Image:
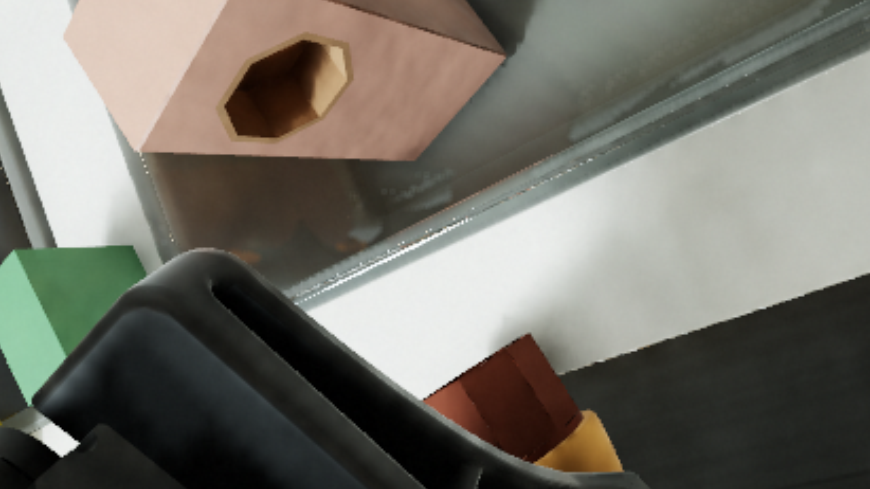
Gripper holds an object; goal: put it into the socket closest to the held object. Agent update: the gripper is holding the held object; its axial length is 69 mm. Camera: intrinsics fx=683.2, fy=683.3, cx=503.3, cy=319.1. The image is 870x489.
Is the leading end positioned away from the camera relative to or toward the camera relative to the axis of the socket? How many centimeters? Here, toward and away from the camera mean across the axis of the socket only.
away, 0.02 cm

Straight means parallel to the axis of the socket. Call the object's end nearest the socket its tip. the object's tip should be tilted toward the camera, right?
no

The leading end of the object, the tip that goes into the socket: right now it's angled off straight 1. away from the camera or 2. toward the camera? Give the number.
2
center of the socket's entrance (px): [289, 92]
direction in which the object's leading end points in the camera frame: [-0.56, -0.83, 0.02]
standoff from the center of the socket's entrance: 8.15 cm
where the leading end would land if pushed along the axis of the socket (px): [283, 97]
